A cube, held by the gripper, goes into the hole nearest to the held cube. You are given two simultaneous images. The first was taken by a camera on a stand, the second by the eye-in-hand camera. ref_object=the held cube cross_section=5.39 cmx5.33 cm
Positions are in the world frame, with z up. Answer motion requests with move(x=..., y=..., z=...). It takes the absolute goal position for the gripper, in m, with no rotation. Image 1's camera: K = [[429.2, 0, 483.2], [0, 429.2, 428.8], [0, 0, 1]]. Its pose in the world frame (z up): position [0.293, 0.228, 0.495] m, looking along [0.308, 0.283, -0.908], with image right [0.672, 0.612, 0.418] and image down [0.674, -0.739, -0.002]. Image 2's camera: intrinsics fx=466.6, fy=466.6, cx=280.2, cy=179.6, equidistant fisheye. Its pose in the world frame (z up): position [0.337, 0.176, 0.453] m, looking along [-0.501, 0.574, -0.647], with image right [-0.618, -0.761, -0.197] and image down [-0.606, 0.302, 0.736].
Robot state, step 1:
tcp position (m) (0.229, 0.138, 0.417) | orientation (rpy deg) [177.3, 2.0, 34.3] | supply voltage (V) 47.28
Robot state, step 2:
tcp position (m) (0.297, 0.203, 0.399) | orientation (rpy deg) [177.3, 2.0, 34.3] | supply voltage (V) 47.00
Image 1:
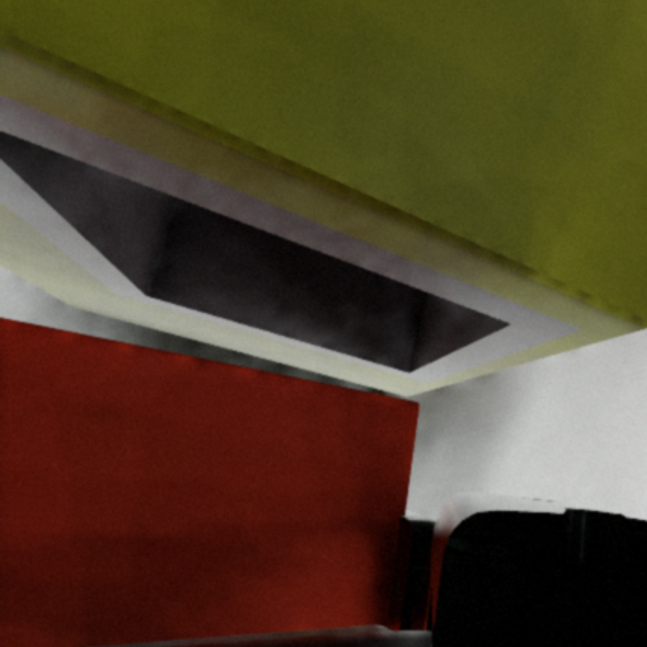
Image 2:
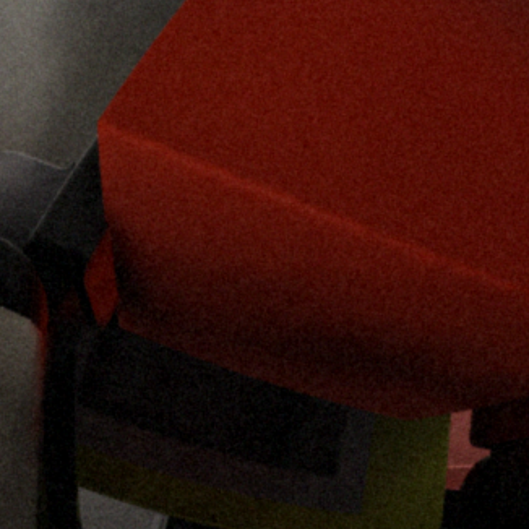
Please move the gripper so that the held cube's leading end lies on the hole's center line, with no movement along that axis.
move(x=0.303, y=0.206, z=0.411)
